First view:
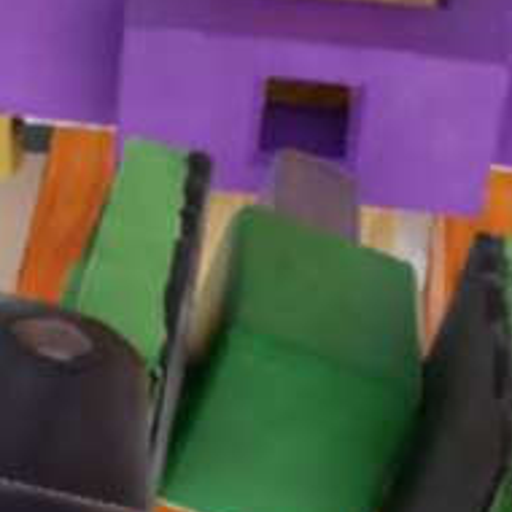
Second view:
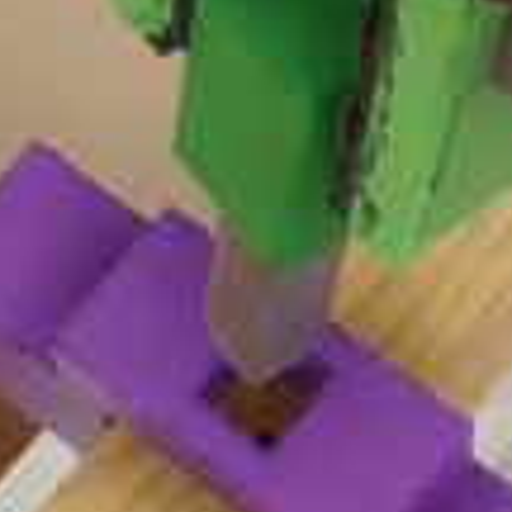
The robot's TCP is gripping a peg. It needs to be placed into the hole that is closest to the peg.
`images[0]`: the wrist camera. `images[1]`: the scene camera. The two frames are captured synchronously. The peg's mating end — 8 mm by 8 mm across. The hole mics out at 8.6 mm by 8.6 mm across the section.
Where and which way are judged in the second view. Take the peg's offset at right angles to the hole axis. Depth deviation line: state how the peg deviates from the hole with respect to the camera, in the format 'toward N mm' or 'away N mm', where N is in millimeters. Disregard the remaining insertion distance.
toward 1 mm

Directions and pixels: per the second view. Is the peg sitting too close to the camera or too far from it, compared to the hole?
Too close

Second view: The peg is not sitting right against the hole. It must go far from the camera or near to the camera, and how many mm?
Far from the camera, by 1 mm.

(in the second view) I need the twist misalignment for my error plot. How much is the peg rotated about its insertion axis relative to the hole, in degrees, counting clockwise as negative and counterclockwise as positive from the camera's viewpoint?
-16°

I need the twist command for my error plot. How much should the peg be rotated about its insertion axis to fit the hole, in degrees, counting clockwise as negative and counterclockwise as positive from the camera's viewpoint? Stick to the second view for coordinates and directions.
16°

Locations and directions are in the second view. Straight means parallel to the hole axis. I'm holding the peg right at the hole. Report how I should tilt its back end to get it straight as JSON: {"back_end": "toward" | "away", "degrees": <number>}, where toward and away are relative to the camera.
{"back_end": "toward", "degrees": 10}

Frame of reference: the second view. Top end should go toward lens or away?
toward

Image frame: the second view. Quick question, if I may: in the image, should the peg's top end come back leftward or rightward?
It should come back 10° leftward.

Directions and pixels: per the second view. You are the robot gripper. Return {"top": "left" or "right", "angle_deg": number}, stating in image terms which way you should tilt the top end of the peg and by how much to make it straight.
{"top": "left", "angle_deg": 10}

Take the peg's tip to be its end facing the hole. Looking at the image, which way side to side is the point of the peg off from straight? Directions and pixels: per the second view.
Left

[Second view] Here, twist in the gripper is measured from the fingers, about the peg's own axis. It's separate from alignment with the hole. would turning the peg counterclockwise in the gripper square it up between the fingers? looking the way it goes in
yes

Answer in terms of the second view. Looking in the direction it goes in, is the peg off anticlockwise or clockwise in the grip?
clockwise
